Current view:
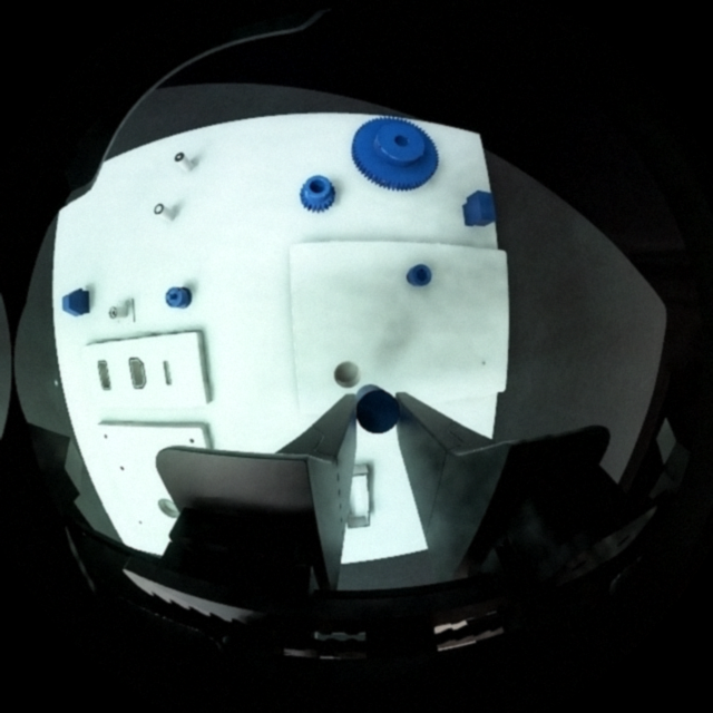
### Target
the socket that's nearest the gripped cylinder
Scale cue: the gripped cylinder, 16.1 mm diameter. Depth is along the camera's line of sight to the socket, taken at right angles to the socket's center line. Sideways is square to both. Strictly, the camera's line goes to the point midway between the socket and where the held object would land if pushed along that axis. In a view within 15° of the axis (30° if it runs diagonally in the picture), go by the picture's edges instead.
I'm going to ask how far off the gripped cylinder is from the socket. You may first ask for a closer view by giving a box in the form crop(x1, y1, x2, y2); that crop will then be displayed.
crop(310, 310, 470, 470)
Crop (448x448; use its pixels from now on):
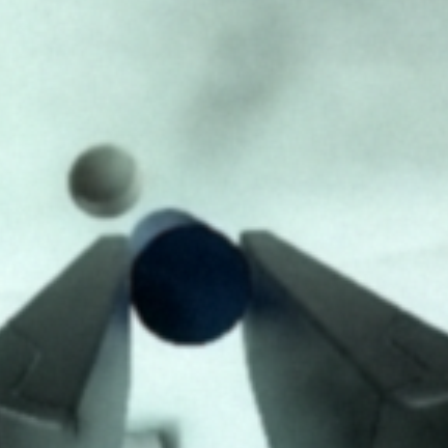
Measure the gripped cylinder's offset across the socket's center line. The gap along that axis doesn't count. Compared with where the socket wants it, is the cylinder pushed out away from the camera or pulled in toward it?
Pushed out
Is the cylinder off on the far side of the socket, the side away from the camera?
Yes
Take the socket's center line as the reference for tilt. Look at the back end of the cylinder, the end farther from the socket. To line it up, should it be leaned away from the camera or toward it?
Away
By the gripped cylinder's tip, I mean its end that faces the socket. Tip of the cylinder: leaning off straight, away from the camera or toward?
Away
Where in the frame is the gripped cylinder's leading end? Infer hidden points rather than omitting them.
(168, 250)
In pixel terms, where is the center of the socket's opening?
(106, 181)
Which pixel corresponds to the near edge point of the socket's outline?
(88, 148)
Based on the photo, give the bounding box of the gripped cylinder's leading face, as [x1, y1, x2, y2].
[126, 208, 210, 291]
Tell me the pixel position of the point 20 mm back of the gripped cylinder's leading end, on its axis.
(175, 261)
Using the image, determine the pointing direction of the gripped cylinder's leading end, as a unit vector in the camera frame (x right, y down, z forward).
[-0.01, 0.06, 1.00]
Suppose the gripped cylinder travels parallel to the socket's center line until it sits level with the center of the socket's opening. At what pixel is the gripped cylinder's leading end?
(147, 214)
